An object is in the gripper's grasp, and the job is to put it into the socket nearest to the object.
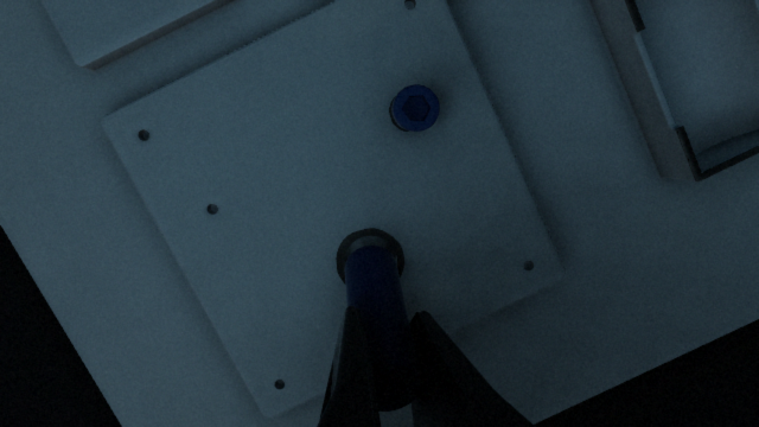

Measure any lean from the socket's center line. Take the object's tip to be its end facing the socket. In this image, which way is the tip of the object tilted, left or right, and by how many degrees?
Left, 4 degrees
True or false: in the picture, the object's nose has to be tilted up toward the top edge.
False
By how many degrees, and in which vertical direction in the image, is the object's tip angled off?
21° up
